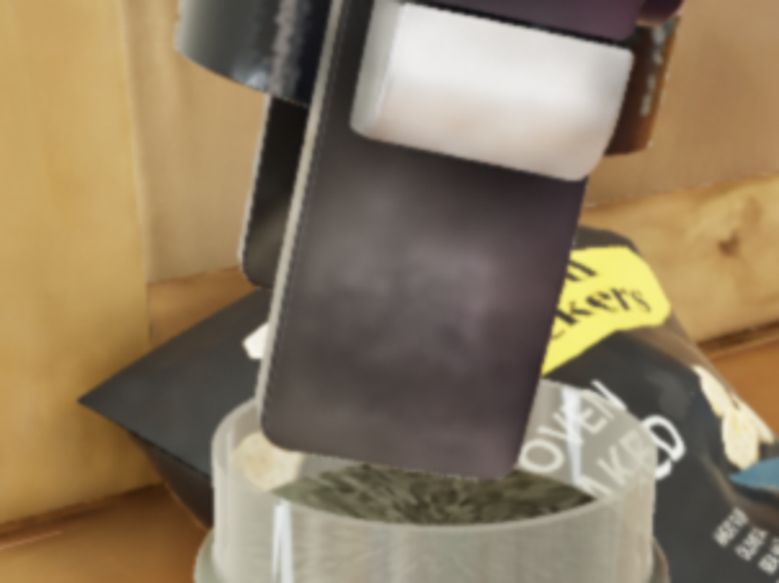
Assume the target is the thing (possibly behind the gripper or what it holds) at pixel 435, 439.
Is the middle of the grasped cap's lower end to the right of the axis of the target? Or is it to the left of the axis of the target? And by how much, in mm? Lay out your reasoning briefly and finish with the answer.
Lower end at [415, 90], target at [435, 439]
Gap along the axis ≈ 28.9 mm
Pushed straight on, it lands at [411, 385]
Its miss has a component of 25.1 px to the left
Scale that way ≈ 10.6 px/mm
Offset = 25.1 / 10.6 = 2.4 mm
So: 2.4 mm left

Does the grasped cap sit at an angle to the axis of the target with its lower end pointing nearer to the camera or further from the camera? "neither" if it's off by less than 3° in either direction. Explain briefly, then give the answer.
If it were straight, the grasped cap would be seen about 80° from end-on
It's seen about 82° from end-on
Its rear end leans 82 - 80 = 2° further from the camera, so its lower end points nearer to the camera
So: neither

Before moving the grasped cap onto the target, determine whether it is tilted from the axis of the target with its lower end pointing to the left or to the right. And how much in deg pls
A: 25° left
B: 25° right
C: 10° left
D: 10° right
C

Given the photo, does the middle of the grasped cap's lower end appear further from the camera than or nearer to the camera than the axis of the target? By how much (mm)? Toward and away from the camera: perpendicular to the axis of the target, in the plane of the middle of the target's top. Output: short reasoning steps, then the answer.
Lower end at [415, 90], target at [435, 439]
Gap along the axis ≈ 28.9 mm
Pushed straight on, it lands at [411, 385]
Its miss has a component of 52.6 px further from the camera
Scale that way ≈ 3.72 px/mm
Offset = 52.6 / 3.72 = 14.1 mm
So: 14.1 mm further
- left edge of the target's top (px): [211, 435]
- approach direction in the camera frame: [-0.03, 0.93, 0.36]
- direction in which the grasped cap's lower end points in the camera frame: [-0.21, 0.92, 0.33]
